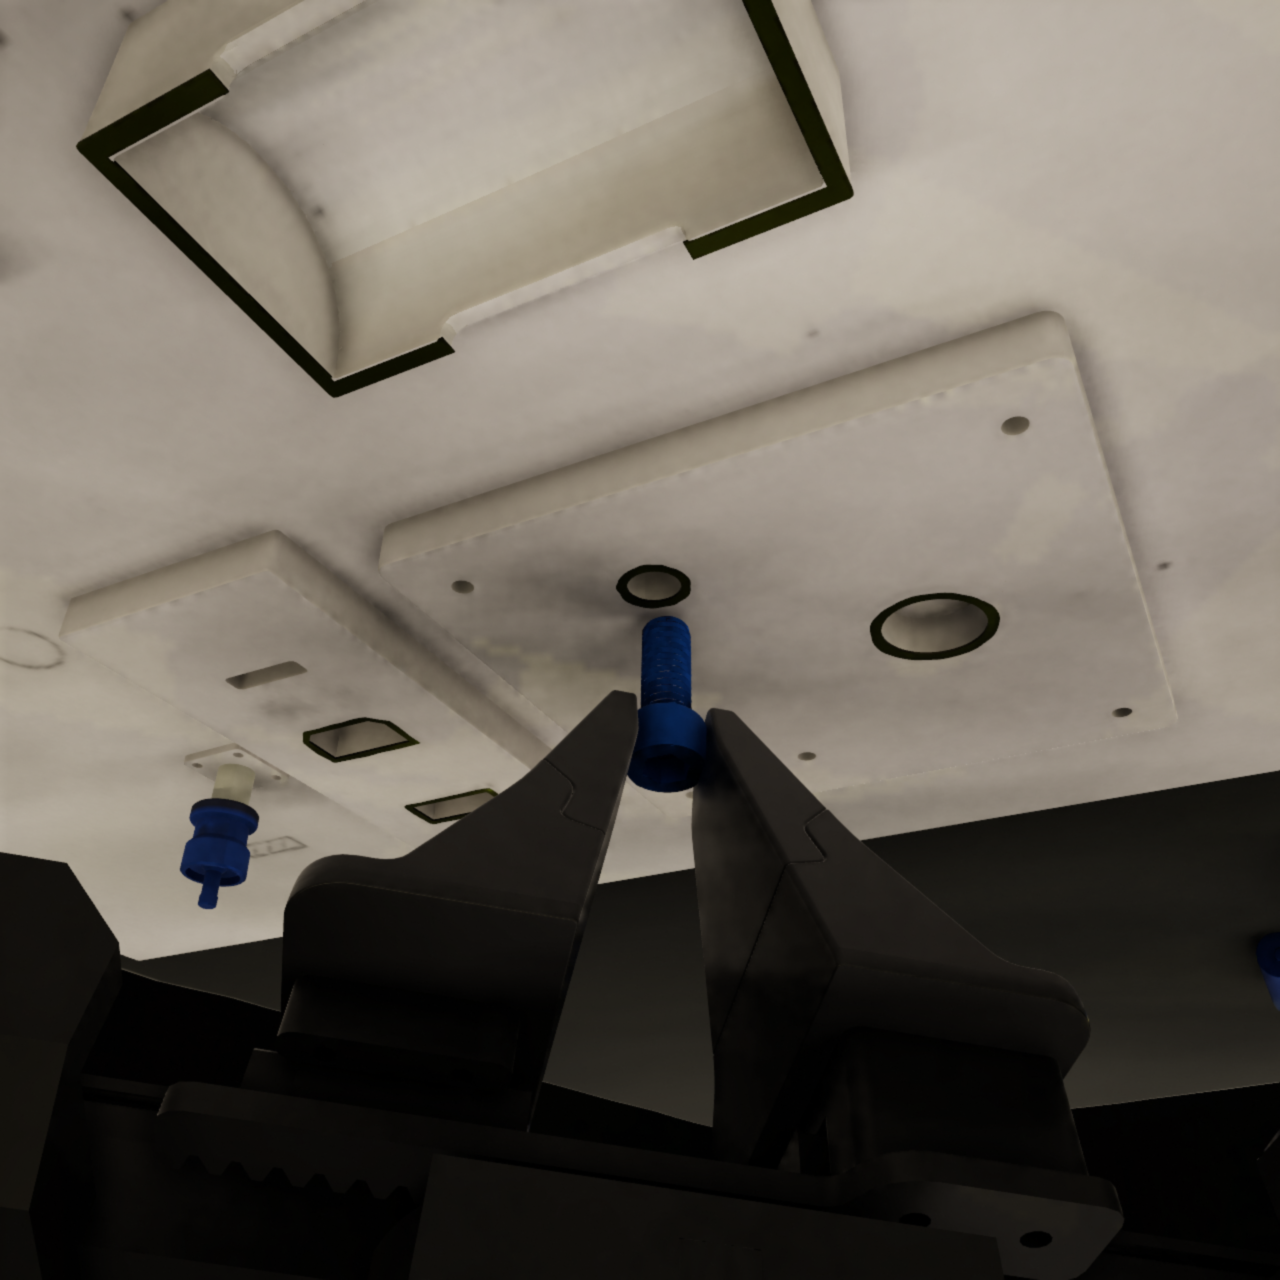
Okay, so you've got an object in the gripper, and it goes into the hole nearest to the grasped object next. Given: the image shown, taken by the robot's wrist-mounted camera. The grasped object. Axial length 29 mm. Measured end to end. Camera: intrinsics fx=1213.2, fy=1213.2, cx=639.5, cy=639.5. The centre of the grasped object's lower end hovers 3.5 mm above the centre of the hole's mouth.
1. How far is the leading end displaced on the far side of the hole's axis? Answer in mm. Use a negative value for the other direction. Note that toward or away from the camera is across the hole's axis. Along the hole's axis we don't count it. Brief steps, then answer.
Leading end at (666, 632), hole at (654, 587)
Gap along the axis ≈ 3.5 mm
Pushed straight in, it lands at (666, 615)
Its miss has a component of 28.0 px farther from the camera
Scale that way ≈ 3.32 px/mm
Offset = 28.0 / 3.32 = 8.4 mm
Final answer: 8.4
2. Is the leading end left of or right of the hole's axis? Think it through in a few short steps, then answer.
Leading end at (666, 632), hole at (654, 587)
Gap along the axis ≈ 3.5 mm
Pushed straight in, it lands at (666, 615)
Its miss has a component of 13.0 px right
Scale that way ≈ 5.96 px/mm
Offset = 13.0 / 5.96 = 2.2 mm
Final answer: right
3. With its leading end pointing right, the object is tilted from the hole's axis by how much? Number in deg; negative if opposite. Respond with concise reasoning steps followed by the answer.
Leading end at (666, 632)
20 mm back along its center line: (666, 725)
If it were straight, that would be at (664, 737)
The difference has a component of 0.9 px right
At about 6.29 px/mm, that's 0.9 / 6.29 = 0.1 mm
Its tail end leans asin(0.1 / 20) = 0° that way
Final answer: 0
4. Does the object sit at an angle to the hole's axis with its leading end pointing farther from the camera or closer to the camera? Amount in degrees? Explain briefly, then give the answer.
If it were straight, the object would be seen about 58° from end-on
It's seen about 47° from end-on
Its tail end leans 58 - 47 = 11° closer to the camera, so its leading end points farther from the camera
Final answer: farther, 11°
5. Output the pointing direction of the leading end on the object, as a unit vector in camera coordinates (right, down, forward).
[0.02, -0.73, 0.68]
